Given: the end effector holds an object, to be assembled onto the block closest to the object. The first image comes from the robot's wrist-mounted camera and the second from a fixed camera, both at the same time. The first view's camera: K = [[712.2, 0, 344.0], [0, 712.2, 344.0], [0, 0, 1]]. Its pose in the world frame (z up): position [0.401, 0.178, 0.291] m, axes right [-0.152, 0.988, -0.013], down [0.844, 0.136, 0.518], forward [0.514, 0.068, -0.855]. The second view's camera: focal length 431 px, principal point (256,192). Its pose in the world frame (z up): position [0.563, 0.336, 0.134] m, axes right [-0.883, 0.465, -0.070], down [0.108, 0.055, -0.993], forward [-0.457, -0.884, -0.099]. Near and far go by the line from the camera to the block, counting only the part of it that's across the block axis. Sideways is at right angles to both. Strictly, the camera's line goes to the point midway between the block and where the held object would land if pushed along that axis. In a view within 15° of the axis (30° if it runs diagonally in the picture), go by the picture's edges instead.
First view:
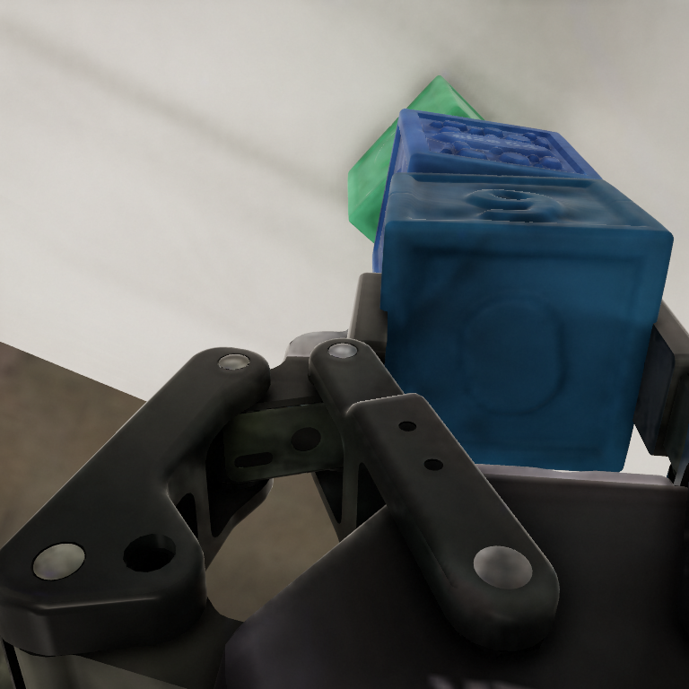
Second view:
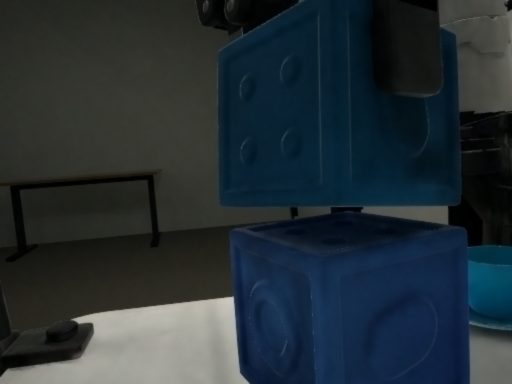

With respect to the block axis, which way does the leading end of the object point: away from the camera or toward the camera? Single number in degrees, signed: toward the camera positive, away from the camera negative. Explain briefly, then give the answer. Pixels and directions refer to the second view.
If it were straight, the object would be seen about 82° from end-on
It's seen about 90° from end-on
Its back end leans 90 - 82 = 8° away from the camera, so its leading end points toward the camera
=> 8

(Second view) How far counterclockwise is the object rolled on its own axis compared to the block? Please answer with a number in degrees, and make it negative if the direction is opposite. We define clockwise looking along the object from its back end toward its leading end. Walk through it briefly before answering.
Across its leading end, its midline runs from (280,207) to (409,206)
Matched to the block, that would run from (288,207) to (399,206)
So it's rolled about 8° counterclockwise
=> 8

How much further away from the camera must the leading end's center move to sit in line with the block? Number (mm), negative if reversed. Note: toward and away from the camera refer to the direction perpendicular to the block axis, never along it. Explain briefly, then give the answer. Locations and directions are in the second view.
The second view: leading end at (334,207), block at (338,227)
The first view: leading end at (487,274), block at (486,262)
Let g be the gap along the axis, d the offset away from the second view's camera, and s the offset to the right in the second view
s ≈ -0.9 mm
In the second view it looks 6.5 mm out along the axis: 0.98 g + 0.19 d = 6.5
In the first view it looks 3.1 mm out along the axis: 0.45 g - 0.84 d - 0.3 s = 3.1
Solving: g = 6.6 mm, d = 0.2 mm
=> -0.2

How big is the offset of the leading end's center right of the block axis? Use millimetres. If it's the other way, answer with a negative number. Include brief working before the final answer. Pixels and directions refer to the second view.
Leading end at (334,207), block at (338,227)
Gap along the axis ≈ 6.6 mm
Pushed straight on, it lands at (335,227)
Its miss has a component of 2.8 px left
Scale that way ≈ 3.18 px/mm
Offset = 2.8 / 3.18 = 0.9 mm
=> -0.9
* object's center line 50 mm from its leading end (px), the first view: (511,349)
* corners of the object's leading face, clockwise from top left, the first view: (391,169), (607,178), (574,369), (382,359)
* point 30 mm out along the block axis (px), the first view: (505,314)
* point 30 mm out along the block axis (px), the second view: (333,133)
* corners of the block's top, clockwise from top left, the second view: (226,229), (349,209), (469,225), (319,259)
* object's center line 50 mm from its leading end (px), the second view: (332,52)
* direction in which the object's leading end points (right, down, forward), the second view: [0.01, 1.00, -0.03]
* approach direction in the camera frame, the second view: [0.07, 0.99, 0.10]
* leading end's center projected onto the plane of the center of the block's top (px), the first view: (483,264)

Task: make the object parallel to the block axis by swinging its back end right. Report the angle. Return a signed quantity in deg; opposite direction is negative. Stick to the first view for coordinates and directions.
1
